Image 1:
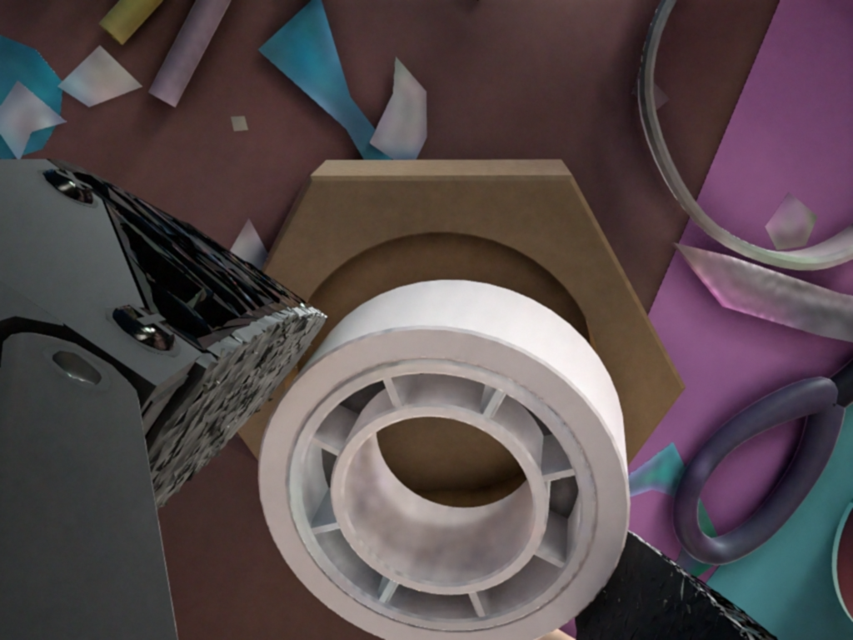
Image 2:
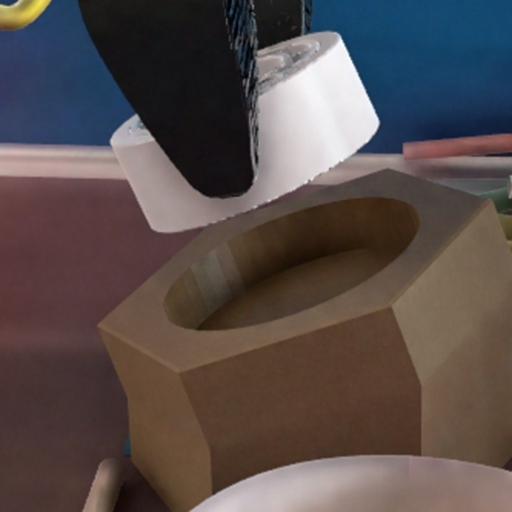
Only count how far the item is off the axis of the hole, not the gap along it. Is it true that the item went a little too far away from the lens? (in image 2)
No

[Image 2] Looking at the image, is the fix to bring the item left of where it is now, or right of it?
The fix is to bring it left.

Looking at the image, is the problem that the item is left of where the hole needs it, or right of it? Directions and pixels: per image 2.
It's right of it.

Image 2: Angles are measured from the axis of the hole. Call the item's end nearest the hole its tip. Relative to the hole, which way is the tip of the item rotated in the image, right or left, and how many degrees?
Right, 3.9 degrees

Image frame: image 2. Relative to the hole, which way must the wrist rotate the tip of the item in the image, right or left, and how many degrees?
Left, 3.9 degrees

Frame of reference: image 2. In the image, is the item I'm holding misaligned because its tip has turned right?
Yes

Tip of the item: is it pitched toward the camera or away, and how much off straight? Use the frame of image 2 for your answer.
Toward, 6.3°
